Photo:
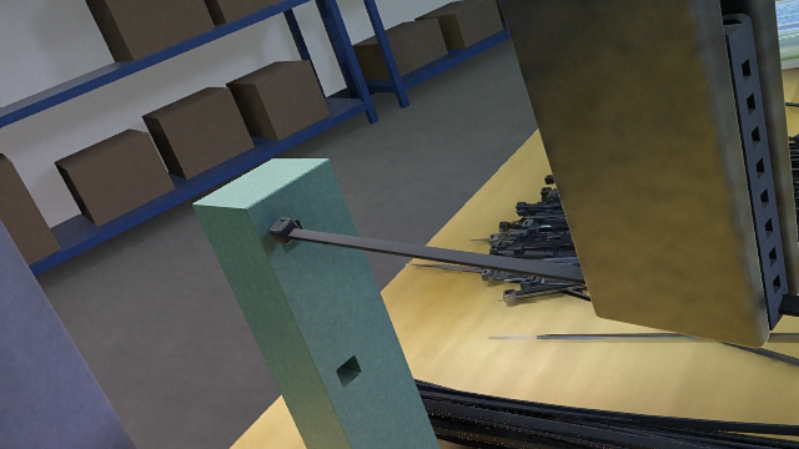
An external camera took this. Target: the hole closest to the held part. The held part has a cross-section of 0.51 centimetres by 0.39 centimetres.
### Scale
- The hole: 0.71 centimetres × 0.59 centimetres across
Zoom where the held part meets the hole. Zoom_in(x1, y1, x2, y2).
zoom_in(210, 140, 350, 280)
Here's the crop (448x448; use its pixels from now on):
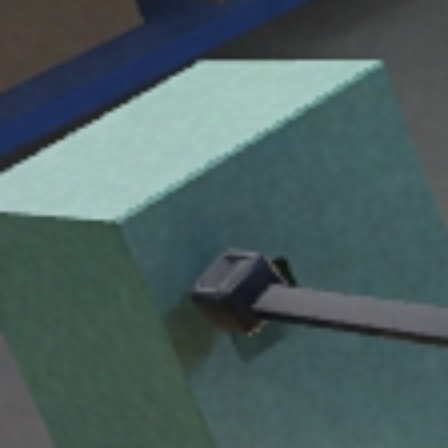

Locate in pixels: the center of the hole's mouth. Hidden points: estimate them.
(263, 309)

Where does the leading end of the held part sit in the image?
(219, 288)

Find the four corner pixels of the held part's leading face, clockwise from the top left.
(225, 246), (255, 282), (212, 331), (182, 294)

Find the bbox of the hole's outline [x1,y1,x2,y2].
[213, 253, 311, 366]

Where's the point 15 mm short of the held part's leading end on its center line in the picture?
(337, 305)

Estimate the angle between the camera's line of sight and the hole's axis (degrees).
35

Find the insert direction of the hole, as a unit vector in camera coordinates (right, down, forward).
[-0.68, -0.06, 0.73]

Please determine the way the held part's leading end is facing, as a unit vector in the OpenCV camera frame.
[-0.67, -0.07, 0.74]

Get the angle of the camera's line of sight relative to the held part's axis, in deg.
33

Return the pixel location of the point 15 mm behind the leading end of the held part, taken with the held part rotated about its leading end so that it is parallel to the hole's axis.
(339, 302)

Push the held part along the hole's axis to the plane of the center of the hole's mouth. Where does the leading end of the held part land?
(215, 288)

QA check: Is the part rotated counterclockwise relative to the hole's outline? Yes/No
Yes

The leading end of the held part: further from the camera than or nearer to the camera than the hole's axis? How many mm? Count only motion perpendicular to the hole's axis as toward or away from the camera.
4.5 mm nearer

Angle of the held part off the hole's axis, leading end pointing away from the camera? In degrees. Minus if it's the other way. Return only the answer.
1

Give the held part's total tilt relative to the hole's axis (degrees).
1
